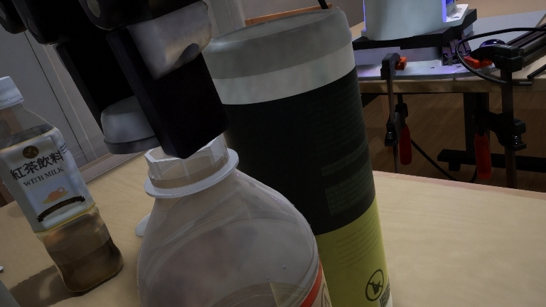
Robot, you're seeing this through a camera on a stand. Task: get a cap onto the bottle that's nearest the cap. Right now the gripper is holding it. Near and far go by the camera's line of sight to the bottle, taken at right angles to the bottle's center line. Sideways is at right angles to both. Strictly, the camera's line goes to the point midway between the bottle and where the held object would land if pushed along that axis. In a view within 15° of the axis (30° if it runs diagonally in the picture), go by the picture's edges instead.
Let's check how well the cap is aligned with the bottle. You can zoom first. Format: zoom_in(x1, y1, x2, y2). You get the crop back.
zoom_in(70, 30, 270, 230)
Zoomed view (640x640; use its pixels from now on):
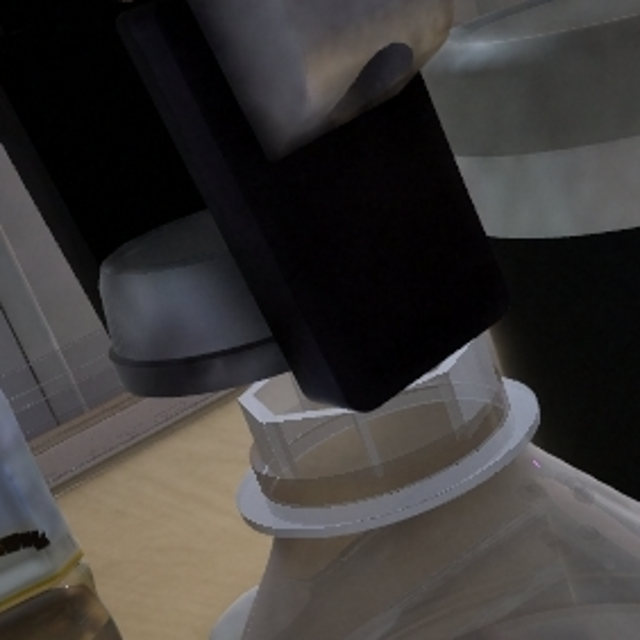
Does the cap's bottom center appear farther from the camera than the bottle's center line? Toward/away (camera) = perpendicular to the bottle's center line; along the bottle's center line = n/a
yes
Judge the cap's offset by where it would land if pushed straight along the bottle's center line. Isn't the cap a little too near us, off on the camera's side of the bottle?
No
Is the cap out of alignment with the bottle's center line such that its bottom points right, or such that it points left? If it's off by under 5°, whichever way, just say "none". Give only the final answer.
none
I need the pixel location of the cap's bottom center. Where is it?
[271, 333]
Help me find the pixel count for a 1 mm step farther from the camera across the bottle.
3.2
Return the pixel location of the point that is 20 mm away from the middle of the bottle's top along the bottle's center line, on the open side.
[289, 169]
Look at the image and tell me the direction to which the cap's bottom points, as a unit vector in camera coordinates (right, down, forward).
[0.22, 0.89, 0.39]
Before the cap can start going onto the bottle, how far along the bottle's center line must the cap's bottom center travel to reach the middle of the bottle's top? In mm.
3.9 mm
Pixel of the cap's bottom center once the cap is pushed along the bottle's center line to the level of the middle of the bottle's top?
[284, 367]
